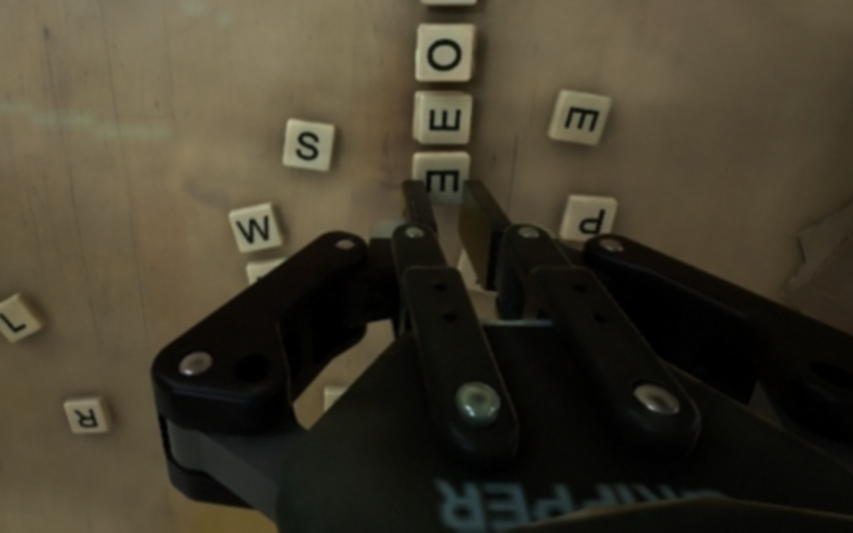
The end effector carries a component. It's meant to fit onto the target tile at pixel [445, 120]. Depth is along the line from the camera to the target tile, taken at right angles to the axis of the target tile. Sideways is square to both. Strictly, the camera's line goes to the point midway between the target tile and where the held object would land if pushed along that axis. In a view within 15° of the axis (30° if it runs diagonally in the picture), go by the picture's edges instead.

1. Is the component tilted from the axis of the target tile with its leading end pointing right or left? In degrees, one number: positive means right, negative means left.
-2
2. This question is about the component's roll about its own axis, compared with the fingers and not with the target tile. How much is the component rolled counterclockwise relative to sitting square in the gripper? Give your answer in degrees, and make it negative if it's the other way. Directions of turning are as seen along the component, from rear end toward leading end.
1
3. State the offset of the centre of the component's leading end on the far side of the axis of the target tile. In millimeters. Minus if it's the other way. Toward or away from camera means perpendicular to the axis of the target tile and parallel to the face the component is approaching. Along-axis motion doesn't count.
13
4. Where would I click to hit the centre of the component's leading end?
(439, 177)
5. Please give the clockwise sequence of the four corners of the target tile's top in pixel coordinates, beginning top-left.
(421, 94), (473, 95), (469, 145), (418, 144)
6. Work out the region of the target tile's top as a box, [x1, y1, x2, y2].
[418, 94, 473, 145]
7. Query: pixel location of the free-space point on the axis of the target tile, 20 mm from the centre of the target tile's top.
(456, 134)
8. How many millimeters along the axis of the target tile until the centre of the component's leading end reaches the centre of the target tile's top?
14 mm
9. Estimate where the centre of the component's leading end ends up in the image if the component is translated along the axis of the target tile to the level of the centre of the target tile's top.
(433, 164)
